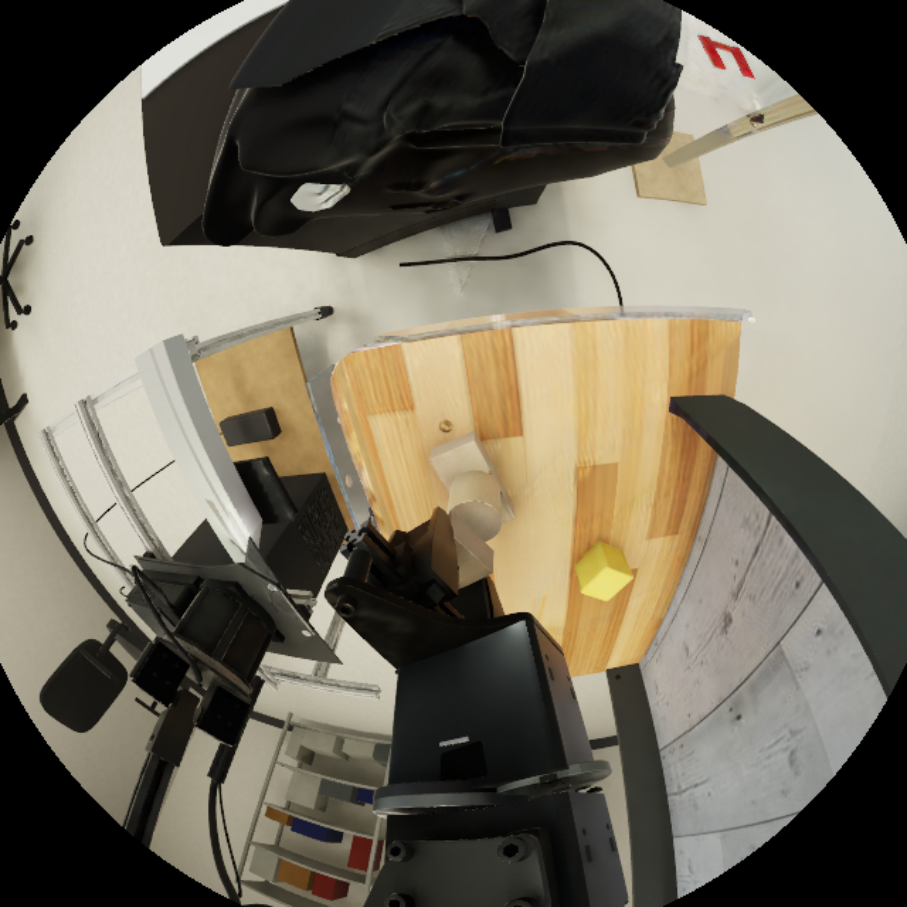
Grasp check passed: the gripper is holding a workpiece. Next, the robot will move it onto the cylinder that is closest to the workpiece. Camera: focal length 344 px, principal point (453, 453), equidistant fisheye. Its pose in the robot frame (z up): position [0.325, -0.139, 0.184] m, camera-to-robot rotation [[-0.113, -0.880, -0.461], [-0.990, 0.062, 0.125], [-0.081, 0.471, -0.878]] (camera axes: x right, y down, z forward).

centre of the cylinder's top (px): (473, 523)
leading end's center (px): (449, 545)
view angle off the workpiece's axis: 44 deg
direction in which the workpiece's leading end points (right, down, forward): [0.11, -0.47, 0.88]
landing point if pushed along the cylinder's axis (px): (453, 517)

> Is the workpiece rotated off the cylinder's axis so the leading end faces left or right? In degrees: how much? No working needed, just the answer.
right, 2 deg

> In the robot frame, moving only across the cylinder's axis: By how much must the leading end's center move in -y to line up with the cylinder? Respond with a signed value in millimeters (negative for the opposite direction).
+10.2

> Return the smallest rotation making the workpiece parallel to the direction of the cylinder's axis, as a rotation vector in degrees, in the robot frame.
[1, 0, 0]

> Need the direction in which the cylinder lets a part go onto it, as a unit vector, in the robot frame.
[0.00, 0.00, -1.00]

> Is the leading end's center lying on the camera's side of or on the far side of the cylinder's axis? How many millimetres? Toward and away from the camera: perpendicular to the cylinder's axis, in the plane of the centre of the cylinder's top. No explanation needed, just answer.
camera's side, 3.0 mm

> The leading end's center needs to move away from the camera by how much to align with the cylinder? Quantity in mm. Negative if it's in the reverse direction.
+3.0

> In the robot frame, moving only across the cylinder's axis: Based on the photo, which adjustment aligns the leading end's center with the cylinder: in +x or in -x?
-x

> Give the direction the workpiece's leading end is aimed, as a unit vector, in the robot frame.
[-0.01, -0.03, -1.00]
